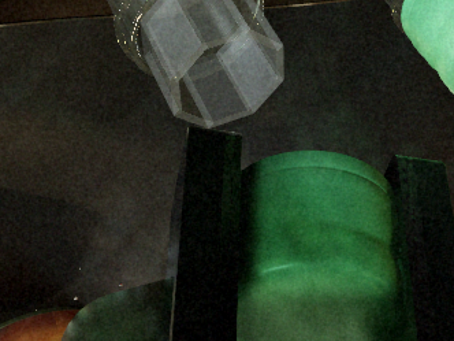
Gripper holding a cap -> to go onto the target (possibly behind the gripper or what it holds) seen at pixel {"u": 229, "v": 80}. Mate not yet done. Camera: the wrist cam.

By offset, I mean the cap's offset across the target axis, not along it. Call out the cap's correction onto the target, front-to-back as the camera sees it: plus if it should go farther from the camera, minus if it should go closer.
-3.3 mm
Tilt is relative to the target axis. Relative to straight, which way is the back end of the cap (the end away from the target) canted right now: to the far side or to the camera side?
Camera side
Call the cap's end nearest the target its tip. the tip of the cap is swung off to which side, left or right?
right
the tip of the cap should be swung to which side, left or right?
left
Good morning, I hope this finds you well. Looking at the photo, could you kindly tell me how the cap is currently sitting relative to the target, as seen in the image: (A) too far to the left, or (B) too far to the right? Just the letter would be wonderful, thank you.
B
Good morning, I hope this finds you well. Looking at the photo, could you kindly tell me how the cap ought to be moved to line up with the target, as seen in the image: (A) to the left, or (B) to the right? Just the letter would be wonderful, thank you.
A
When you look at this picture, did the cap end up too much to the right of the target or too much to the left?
right
